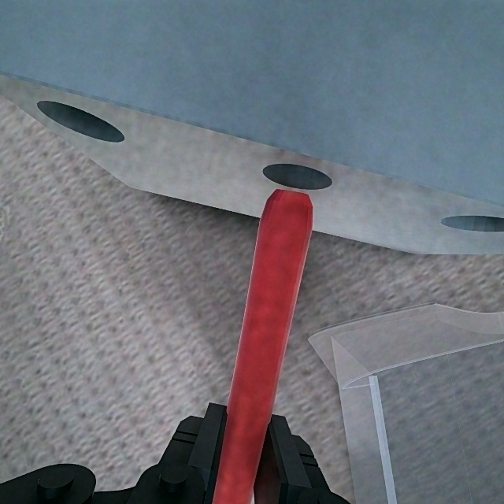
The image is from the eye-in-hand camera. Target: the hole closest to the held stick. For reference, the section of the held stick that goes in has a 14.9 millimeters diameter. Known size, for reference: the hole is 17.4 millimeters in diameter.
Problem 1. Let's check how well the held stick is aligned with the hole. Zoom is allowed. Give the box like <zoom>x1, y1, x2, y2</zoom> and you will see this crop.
<zoom>120, 100, 410, 390</zoom>
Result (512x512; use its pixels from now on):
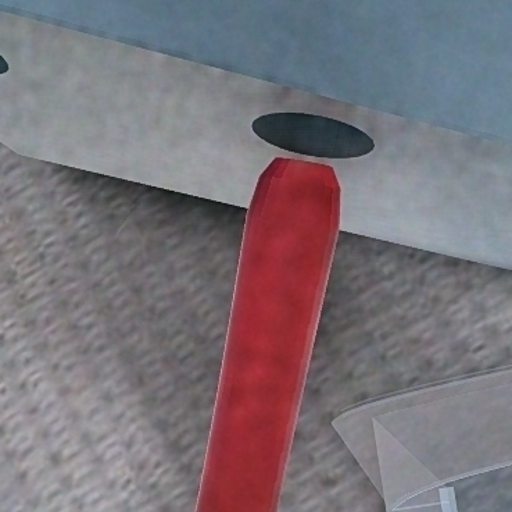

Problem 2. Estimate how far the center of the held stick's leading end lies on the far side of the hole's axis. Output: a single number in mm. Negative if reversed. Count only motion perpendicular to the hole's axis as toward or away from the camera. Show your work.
Leading end at (304,162), hole at (311,137)
Gap along the axis ≈ 1.8 mm
Pushed straight in, it lands at (306,150)
Its miss has a component of 13.6 px away from the camera
Scale that way ≈ 2.12 px/mm
Offset = 13.6 / 2.12 = 6.4 mm
Answer: 6.4

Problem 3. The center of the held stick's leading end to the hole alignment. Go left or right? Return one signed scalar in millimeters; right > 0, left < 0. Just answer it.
0.3

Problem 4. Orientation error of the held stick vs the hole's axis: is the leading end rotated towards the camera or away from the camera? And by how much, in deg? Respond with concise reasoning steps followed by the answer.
If it were straight, the held stick would be seen about 74° from end-on
It's seen about 86° from end-on
Its back end leans 86 - 74 = 12° away from the camera, so its leading end points towards the camera
Answer: 12° towards

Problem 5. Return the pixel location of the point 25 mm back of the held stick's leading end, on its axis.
(272,315)

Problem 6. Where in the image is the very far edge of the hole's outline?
(307,155)

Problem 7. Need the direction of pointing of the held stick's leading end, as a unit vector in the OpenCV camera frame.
[0.19, -0.97, -0.17]

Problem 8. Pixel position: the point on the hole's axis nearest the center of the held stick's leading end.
(309,150)

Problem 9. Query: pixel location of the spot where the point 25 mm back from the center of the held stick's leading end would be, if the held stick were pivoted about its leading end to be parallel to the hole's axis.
(270,319)
